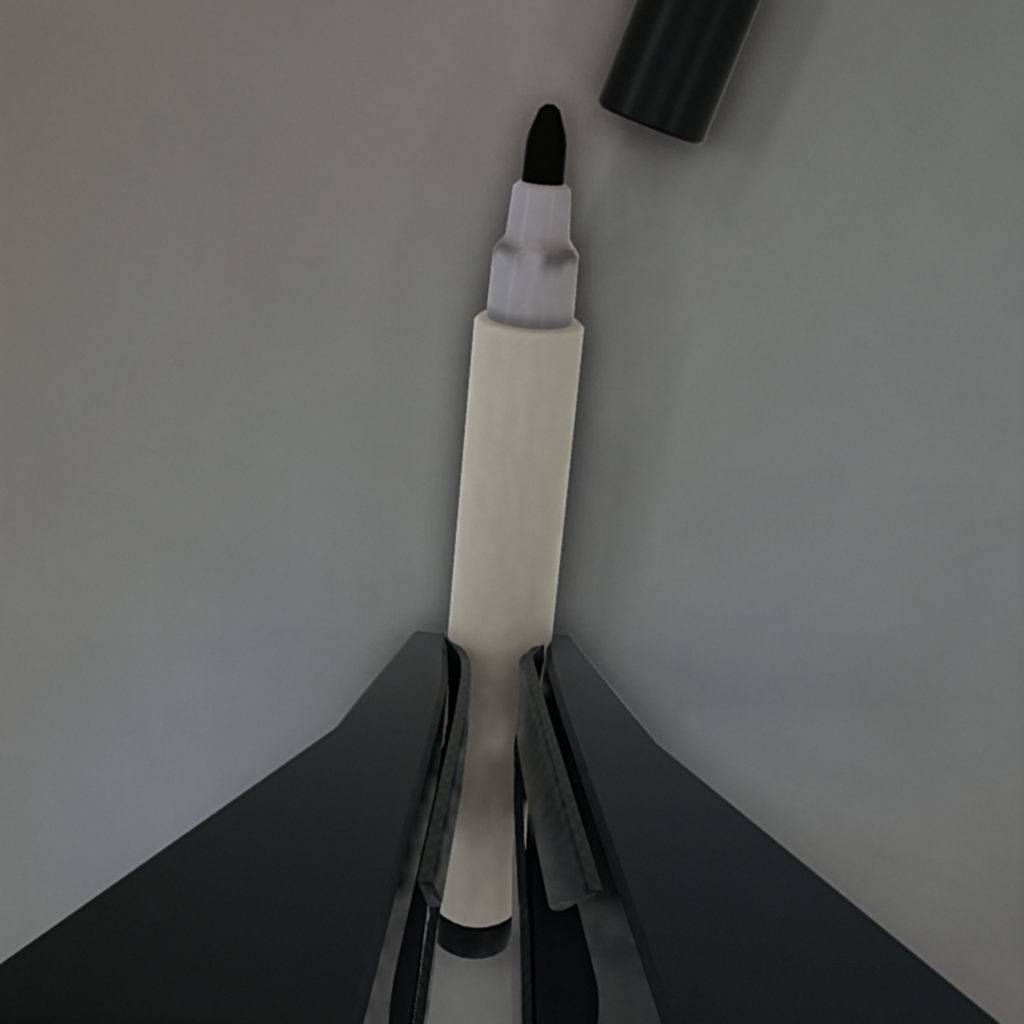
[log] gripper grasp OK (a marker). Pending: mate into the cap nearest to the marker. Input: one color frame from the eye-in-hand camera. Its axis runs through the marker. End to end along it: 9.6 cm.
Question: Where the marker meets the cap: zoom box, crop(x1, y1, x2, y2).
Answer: crop(260, 0, 830, 570)
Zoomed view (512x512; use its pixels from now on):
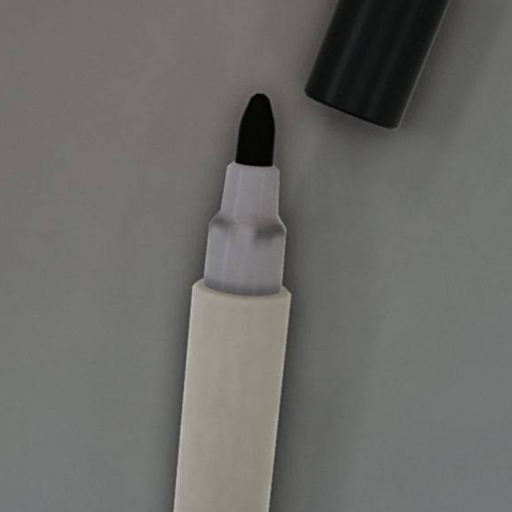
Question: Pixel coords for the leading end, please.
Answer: [260, 93]
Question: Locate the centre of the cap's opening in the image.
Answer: [349, 112]
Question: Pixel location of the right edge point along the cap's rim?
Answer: [389, 127]
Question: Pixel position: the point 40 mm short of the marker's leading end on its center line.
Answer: [226, 455]
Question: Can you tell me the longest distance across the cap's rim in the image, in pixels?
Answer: 85 px
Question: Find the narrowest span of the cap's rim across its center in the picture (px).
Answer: 3 px
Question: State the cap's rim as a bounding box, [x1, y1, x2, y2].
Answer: [310, 96, 389, 128]
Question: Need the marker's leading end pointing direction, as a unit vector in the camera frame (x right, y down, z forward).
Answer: [0.09, -0.92, -0.38]
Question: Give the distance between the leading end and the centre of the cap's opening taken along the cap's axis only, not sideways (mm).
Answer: 1.3 mm
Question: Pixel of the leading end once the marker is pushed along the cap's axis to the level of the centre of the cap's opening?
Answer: [265, 80]
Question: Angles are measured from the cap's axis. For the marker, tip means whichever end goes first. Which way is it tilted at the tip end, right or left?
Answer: left
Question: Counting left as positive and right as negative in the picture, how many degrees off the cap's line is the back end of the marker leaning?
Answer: -15.0°
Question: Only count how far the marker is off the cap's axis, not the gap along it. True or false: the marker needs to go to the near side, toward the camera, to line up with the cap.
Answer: False
